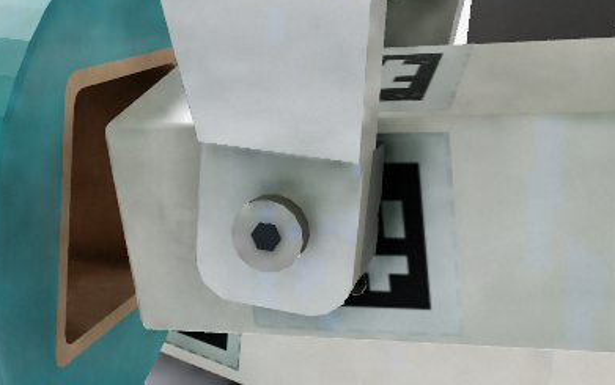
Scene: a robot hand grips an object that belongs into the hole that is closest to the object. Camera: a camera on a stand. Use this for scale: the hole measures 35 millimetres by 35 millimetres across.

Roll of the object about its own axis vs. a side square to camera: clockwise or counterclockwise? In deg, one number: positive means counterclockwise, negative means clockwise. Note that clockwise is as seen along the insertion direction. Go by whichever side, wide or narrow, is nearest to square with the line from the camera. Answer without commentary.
24

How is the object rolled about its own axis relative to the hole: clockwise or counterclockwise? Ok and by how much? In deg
11 degrees counterclockwise

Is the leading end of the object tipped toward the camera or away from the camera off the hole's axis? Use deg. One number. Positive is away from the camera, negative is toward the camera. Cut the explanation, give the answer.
3

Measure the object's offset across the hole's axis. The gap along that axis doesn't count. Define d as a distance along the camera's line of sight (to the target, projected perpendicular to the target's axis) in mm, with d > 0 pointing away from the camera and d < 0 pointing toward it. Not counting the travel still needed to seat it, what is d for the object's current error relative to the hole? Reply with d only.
1.2

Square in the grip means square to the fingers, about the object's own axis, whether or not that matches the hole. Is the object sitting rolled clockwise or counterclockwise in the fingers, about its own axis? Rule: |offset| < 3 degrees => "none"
Counterclockwise

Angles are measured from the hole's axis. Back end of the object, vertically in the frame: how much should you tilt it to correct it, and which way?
8°, down

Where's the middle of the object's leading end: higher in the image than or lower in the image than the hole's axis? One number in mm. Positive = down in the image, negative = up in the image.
-1.8

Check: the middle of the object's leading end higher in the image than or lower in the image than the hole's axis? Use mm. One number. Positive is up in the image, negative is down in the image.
1.8

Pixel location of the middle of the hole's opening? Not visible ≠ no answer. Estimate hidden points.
(125, 193)

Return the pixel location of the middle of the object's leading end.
(163, 186)

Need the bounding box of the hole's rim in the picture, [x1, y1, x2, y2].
[64, 61, 176, 349]

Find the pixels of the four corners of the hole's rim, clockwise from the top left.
(74, 90), (176, 61), (163, 271), (64, 349)

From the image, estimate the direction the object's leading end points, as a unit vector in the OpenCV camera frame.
[-0.93, 0.02, 0.35]

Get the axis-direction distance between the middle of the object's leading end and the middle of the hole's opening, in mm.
5.2

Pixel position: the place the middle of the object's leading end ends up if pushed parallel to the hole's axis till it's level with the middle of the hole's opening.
(130, 181)

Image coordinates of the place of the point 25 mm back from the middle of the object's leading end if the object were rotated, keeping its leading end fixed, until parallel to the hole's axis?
(332, 212)

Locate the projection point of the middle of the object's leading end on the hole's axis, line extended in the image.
(158, 198)
